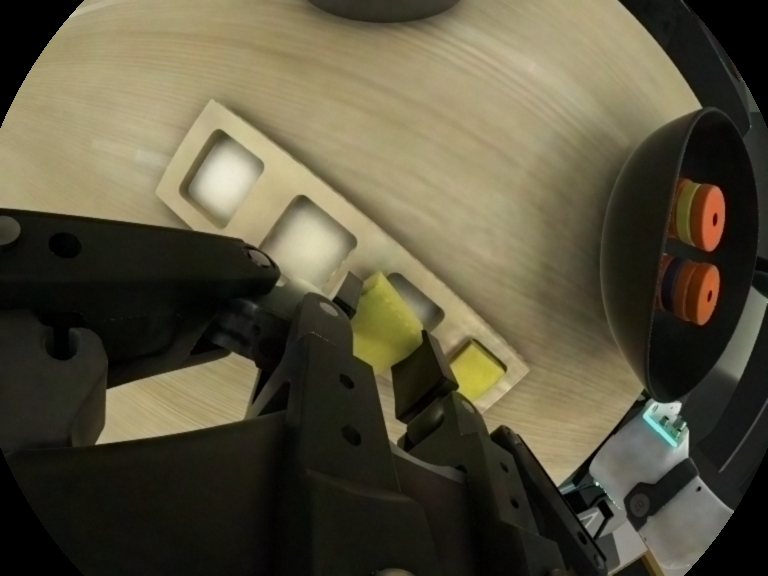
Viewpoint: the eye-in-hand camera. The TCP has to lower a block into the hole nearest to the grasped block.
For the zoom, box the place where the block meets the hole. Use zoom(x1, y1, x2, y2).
zoom(230, 170, 500, 440)
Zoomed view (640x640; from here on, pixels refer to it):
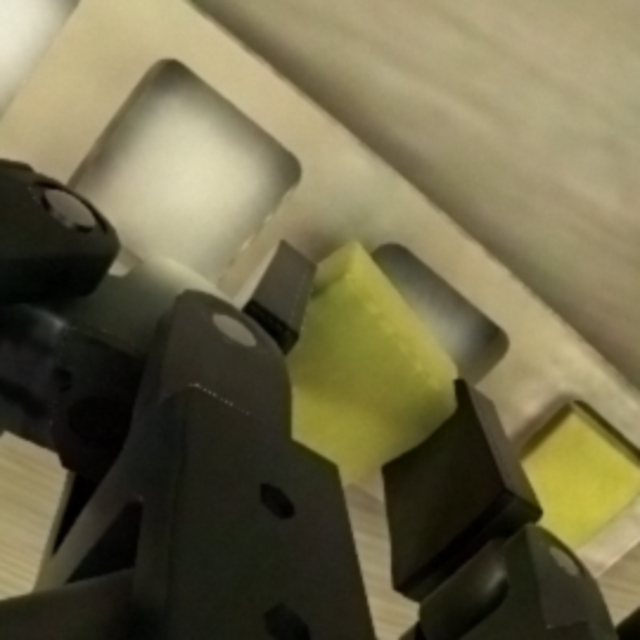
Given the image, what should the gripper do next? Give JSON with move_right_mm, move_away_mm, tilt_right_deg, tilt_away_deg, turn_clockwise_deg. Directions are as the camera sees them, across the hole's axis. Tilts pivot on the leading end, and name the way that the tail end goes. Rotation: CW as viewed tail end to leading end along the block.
{"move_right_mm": 9.3, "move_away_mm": 5.9, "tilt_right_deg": 6, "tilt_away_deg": -2, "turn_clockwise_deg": -12}
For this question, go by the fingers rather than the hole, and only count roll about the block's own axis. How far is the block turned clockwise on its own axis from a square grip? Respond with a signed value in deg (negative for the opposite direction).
14
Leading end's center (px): [340, 349]
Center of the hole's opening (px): [391, 359]
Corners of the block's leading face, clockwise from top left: [222, 331], [355, 235], [458, 367], [327, 447]
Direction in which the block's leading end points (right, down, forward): [0.05, -0.36, 0.93]
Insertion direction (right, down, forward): [-0.04, -0.31, 0.95]
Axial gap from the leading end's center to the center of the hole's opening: 6.2 mm
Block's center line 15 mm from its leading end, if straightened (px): [340, 388]
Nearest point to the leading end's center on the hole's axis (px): [394, 373]
